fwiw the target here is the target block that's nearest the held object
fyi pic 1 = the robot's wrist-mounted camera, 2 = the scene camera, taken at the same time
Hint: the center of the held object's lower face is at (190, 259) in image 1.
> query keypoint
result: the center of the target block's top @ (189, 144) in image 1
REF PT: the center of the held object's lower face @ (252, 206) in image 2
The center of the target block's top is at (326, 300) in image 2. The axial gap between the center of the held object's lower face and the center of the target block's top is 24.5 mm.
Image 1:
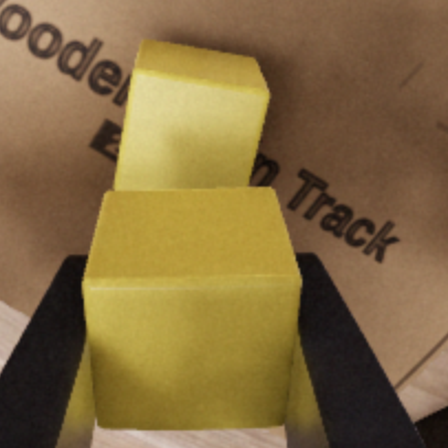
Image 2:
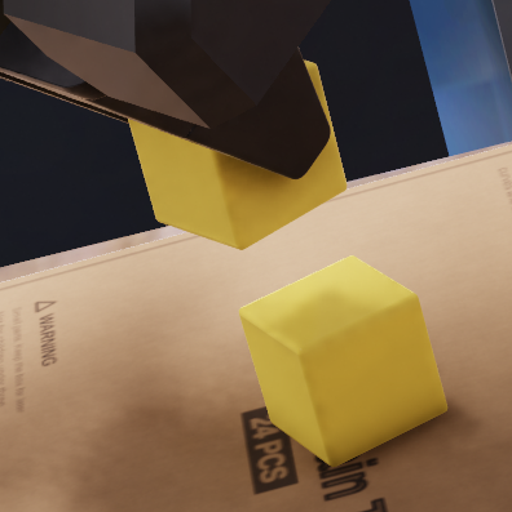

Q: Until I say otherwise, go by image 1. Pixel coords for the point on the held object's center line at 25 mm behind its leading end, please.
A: (191, 363)
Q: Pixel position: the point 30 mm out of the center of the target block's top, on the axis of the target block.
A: (191, 223)
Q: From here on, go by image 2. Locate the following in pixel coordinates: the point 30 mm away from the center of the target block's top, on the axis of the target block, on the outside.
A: (285, 155)
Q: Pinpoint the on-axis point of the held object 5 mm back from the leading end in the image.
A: (245, 181)
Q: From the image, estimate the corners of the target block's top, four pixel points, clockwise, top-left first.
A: (234, 308), (353, 251), (420, 293), (298, 351)
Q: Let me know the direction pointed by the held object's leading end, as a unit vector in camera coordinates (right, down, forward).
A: [0.23, 0.87, 0.44]
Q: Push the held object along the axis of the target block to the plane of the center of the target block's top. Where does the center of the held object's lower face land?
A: (286, 324)
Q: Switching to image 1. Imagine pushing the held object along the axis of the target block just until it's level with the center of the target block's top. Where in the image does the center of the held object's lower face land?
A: (189, 190)
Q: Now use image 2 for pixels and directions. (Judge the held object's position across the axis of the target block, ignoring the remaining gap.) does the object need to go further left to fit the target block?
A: no
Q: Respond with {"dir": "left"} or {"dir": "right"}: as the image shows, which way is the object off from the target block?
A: {"dir": "left"}
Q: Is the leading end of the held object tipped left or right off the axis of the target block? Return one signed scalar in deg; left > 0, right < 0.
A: 1
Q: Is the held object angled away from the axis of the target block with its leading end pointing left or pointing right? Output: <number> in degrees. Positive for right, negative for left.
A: -1
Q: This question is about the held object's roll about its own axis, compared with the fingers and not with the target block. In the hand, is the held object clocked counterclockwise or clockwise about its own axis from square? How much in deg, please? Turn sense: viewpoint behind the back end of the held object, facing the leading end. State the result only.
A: counterclockwise, 1°
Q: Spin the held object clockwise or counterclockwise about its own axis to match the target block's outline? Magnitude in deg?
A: clockwise, 12°
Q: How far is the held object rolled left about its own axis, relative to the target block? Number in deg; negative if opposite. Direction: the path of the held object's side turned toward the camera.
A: -12
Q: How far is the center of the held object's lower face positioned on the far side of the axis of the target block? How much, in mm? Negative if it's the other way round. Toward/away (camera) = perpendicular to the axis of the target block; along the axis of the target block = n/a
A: -5.0
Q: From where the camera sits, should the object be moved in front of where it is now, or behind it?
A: behind
